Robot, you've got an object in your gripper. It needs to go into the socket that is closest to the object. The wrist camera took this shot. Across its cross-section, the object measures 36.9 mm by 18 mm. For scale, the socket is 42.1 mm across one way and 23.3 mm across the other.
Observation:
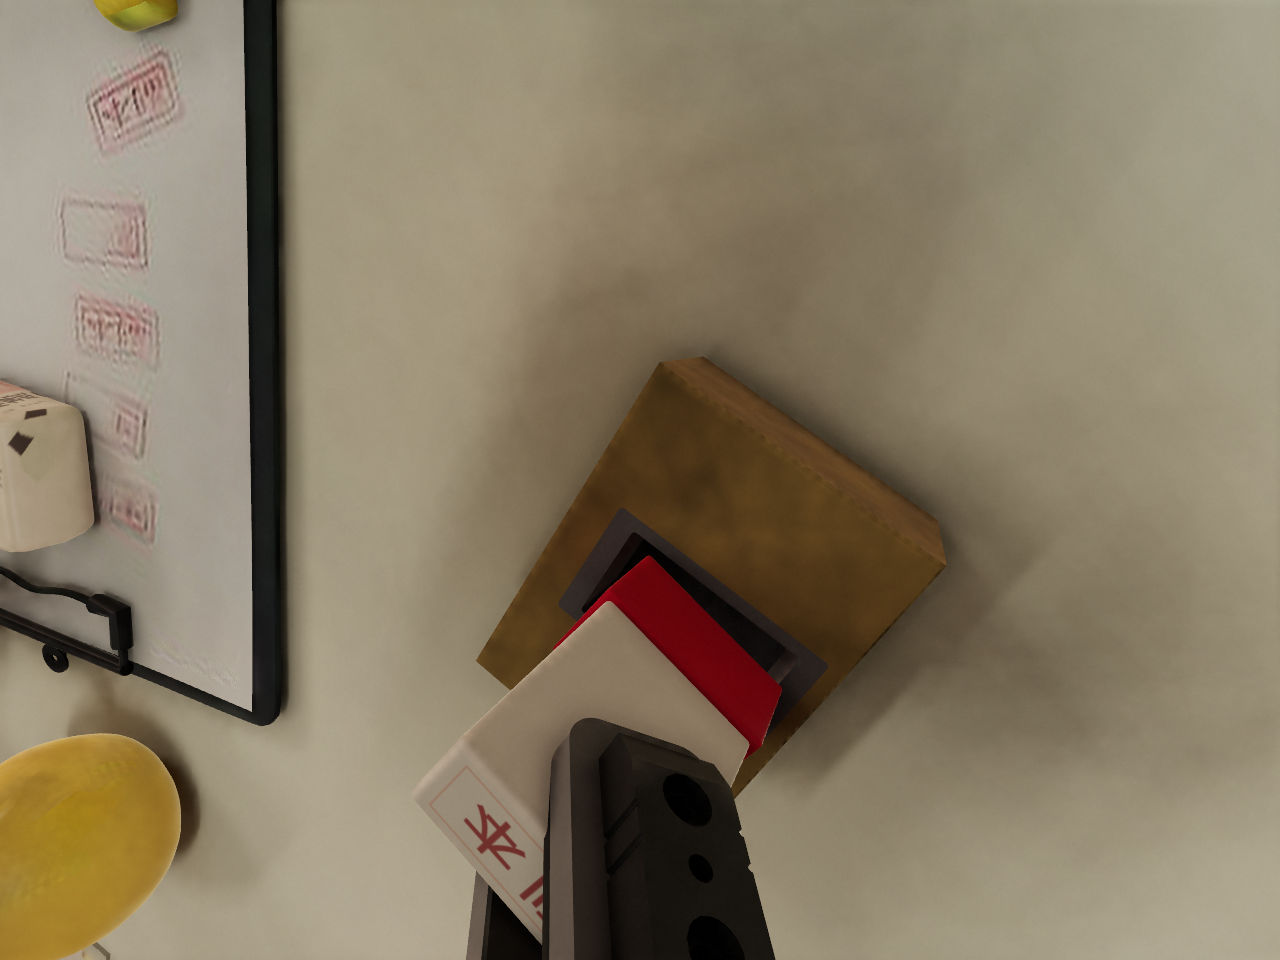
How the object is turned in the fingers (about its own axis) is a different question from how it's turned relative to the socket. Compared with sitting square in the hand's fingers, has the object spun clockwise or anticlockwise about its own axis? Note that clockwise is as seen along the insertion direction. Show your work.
Across its leading end, its midline runs from (622, 581) to (753, 713)
Square in the fingers, that would run from (616, 589) to (760, 706)
So it's rolled about 7° clockwise
Final answer: clockwise

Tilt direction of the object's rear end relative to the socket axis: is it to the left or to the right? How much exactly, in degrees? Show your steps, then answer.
Leading end at (686, 646)
50 mm back along its center line: (576, 800)
If it were straight, that would be at (582, 801)
The difference has a component of 5.7 px to the left
At about 6.88 px/mm, that's 5.7 / 6.88 = 0.8 mm
Its rear end leans asin(0.8 / 50) = 1° that way, so its leading end points to the right
Final answer: left, 1°

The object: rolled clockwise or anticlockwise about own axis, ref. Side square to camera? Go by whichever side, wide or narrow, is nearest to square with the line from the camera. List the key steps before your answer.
Across its leading end, its midline runs from (622, 581) to (753, 713)
Square to the camera, that would run from (614, 591) to (762, 704)
So it's rolled about 9° clockwise
Final answer: clockwise

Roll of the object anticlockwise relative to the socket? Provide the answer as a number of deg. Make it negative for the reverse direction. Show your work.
Across its leading end, its midline runs from (622, 581) to (753, 713)
Matched to the socket, that would run from (616, 589) to (760, 706)
So it's rolled about 8° clockwise
Final answer: -8

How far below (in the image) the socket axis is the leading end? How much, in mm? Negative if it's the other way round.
+0.5

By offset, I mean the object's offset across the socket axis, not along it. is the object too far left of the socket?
no
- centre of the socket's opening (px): (684, 633)
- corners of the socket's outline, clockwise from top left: (633, 530), (800, 659), (734, 734), (580, 610)
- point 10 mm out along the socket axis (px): (669, 653)
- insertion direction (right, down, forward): [0.35, -0.20, 0.92]
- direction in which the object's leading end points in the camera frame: [0.36, -0.20, 0.91]
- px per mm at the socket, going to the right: 4.6

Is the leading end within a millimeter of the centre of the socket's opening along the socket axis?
no
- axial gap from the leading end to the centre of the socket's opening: 4.8 mm
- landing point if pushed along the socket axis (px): (693, 637)
